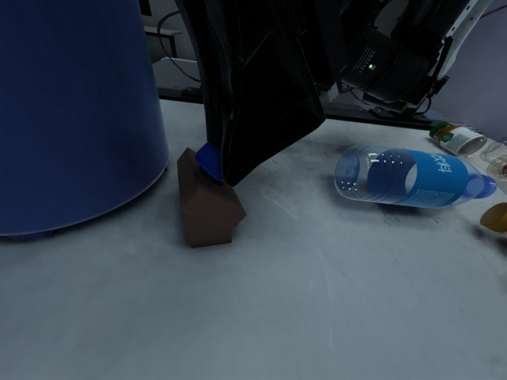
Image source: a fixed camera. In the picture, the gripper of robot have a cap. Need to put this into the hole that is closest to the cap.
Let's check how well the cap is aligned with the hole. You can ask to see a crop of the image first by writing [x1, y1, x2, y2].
[130, 130, 230, 230]
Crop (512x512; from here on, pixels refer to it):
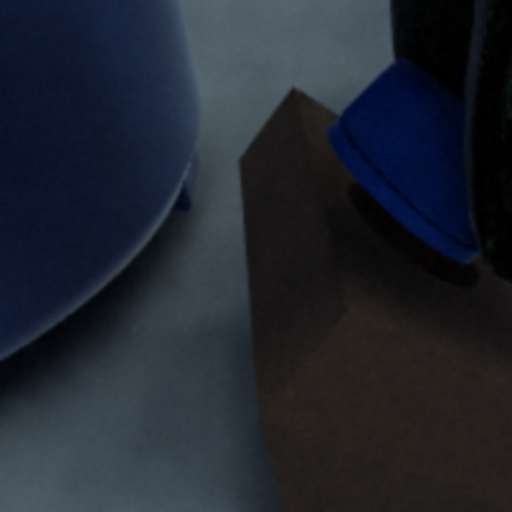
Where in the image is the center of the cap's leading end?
x=403, y=195
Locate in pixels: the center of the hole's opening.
x=416, y=234
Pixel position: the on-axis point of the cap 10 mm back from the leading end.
x=447, y=150
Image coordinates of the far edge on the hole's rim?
x=428, y=216
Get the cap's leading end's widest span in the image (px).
195 px
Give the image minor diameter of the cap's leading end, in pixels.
39 px
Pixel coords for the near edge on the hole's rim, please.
x=401, y=255
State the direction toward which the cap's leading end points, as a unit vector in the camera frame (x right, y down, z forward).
[-0.72, 0.68, 0.11]
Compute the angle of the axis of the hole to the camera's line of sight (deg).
73°
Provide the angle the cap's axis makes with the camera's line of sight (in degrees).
78°
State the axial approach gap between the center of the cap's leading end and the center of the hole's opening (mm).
12 mm
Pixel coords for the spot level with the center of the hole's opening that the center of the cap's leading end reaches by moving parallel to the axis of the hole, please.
x=356, y=254
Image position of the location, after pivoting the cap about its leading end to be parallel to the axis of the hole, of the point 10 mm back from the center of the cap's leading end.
x=442, y=146
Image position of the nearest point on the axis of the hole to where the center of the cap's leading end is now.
x=455, y=185
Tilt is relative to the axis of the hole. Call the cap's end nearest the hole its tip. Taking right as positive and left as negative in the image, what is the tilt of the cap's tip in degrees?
-6°
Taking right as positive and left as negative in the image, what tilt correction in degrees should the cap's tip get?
6°
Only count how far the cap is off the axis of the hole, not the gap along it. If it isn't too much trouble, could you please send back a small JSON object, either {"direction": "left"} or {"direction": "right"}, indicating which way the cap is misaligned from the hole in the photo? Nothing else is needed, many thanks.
{"direction": "left"}
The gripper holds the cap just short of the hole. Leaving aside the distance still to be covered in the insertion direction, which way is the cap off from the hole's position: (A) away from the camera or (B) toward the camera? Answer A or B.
B
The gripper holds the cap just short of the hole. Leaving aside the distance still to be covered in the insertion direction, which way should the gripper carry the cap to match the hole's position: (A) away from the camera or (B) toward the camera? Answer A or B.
A
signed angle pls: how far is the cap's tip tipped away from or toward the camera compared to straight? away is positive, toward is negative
-4°
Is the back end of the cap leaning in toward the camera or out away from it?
away
